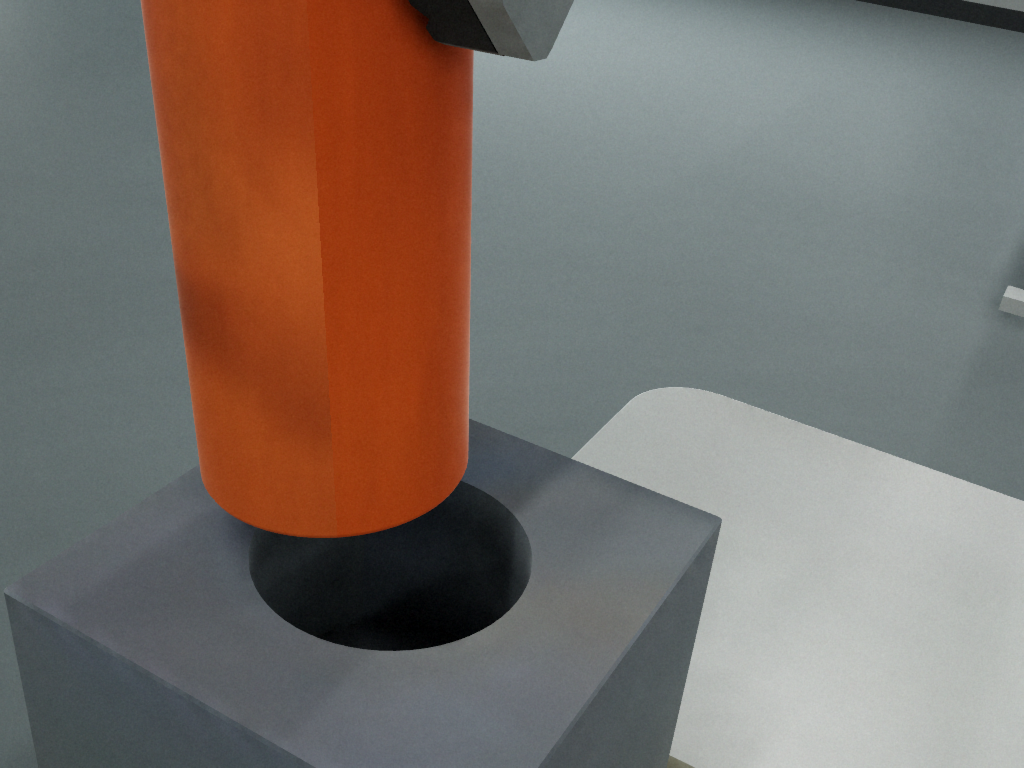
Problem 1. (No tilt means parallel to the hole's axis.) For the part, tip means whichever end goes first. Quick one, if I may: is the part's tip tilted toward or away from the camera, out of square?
Toward
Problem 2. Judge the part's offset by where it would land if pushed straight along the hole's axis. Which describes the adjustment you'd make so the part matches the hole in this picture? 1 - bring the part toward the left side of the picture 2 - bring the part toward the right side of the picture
2
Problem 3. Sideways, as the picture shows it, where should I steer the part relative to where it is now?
Further right
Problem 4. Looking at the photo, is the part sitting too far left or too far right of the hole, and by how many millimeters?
Too far left, 10 mm
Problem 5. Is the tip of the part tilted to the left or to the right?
The tip is tilted to the right.
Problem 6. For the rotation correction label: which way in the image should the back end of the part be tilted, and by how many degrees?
Right, 3°
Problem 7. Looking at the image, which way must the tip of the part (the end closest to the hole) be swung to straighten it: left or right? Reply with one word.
left
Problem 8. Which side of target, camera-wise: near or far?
Far.
